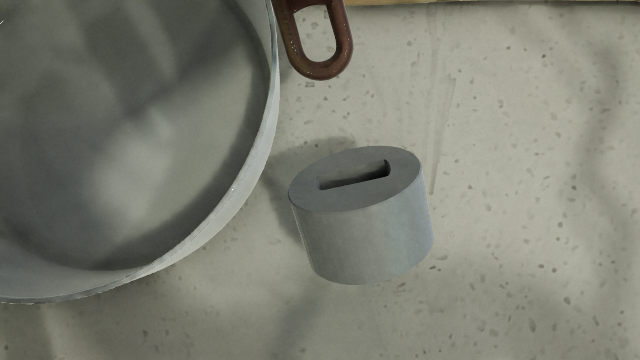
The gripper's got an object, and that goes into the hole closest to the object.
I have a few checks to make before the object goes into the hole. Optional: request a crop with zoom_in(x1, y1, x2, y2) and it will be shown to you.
zoom_in(190, 0, 520, 330)
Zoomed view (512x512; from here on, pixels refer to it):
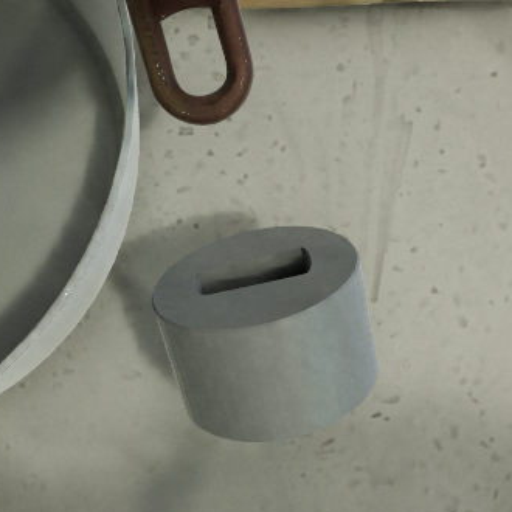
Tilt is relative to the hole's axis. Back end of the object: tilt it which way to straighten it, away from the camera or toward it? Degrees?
Toward the camera, 16.6°
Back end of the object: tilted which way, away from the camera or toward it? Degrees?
Away from the camera, 16.6°
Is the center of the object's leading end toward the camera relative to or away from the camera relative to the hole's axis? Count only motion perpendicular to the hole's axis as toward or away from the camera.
Toward
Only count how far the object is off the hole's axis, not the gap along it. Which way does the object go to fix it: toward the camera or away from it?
Away from the camera, 2.3 mm.
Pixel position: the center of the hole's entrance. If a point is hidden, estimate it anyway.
(252, 272)
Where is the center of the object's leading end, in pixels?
(215, 123)
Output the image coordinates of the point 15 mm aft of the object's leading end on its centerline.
(195, 47)
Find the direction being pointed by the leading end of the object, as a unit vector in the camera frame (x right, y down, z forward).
[0.26, 0.95, 0.16]
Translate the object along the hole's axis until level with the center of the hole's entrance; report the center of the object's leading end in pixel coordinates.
(253, 277)
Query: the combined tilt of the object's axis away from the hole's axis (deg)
16.6
